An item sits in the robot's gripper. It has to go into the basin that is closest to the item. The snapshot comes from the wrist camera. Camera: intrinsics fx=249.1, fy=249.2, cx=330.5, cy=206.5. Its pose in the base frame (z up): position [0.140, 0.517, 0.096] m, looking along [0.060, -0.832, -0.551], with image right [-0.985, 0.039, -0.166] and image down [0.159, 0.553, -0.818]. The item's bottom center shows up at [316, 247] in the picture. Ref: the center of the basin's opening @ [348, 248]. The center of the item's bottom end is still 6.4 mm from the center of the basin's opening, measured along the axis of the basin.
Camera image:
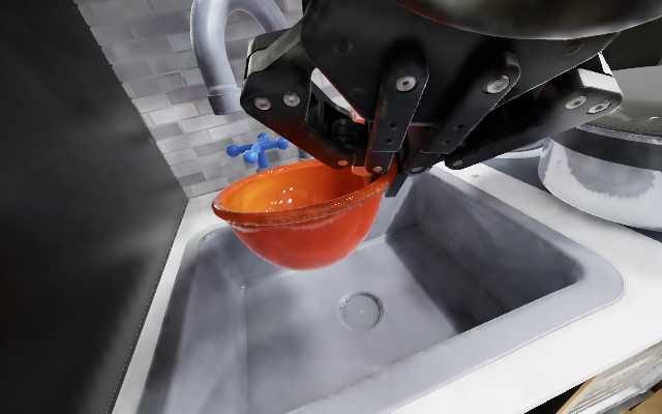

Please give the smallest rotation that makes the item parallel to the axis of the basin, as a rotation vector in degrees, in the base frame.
[-11, 1, 0]
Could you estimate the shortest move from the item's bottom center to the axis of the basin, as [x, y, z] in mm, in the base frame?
[-22.5, -0.4, 0.0]
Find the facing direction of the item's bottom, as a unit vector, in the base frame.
[0.02, 0.19, -0.98]
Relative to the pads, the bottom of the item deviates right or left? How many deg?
Right, 9 degrees
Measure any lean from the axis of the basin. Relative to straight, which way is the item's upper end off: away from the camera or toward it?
Its upper end is off away from the camera.
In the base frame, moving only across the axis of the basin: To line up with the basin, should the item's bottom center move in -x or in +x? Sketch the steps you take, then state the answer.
Move right ≈ 22.4 mm, along [-0.99, -0.11, 0.00]
Move away from the camera ≈ -2.1 mm, along [0.11, -0.99, 0.00]
x: 22.4 × -0.99 + -2.1 × 0.11 = -22.4 mm
So: -x
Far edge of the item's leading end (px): [313, 229]
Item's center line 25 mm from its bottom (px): [309, 216]
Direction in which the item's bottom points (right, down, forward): [0.15, 0.91, 0.38]
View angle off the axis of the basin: 46 degrees
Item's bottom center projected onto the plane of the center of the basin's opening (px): [317, 253]
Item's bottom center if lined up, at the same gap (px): [347, 242]
